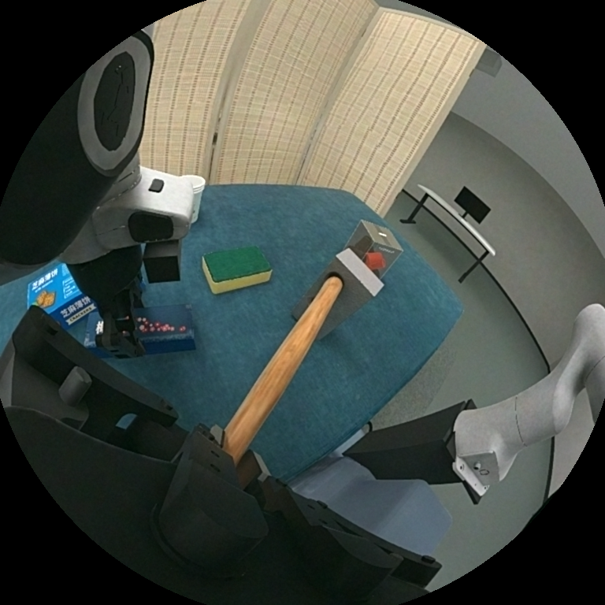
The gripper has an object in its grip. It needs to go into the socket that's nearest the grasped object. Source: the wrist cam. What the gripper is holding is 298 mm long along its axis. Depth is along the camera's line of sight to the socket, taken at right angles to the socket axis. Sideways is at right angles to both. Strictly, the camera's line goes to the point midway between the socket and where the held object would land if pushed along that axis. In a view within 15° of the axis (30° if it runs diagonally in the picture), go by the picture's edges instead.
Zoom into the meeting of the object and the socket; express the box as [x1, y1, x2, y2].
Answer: [250, 260, 350, 360]
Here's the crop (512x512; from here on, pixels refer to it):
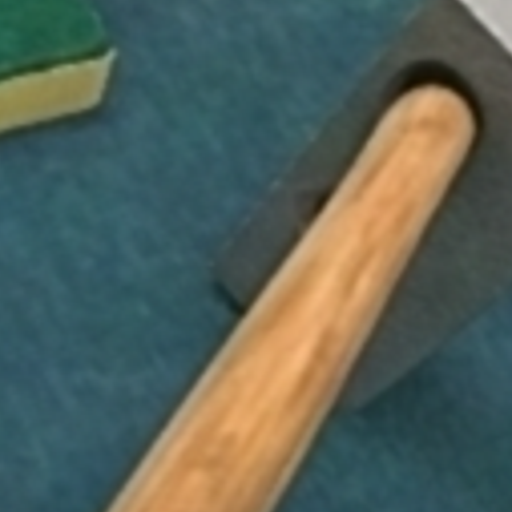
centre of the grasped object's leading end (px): (427, 130)
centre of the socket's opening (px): (428, 116)
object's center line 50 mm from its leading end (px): (367, 229)
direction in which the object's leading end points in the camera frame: [0.37, -0.48, 0.80]
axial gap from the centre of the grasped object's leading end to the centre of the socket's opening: 4.2 mm
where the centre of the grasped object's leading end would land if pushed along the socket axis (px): (436, 123)
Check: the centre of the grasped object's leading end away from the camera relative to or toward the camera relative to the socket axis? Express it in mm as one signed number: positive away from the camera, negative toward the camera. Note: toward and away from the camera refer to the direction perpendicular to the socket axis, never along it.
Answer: -0.6
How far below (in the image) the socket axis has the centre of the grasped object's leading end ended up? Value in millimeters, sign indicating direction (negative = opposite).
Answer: +2.6
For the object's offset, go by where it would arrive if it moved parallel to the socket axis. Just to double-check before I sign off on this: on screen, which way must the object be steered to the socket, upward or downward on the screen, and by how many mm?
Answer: Upward, 2.6 mm
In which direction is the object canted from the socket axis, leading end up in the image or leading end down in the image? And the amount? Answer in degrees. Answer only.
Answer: up, 10°
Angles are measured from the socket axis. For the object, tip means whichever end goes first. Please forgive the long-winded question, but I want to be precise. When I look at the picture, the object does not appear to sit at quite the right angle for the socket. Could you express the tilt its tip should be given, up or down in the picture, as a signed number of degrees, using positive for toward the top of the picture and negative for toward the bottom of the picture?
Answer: -10°
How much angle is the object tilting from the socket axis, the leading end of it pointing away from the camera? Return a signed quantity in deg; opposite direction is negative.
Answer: +14
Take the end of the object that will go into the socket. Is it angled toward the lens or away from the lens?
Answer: Away from the lens
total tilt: 17°
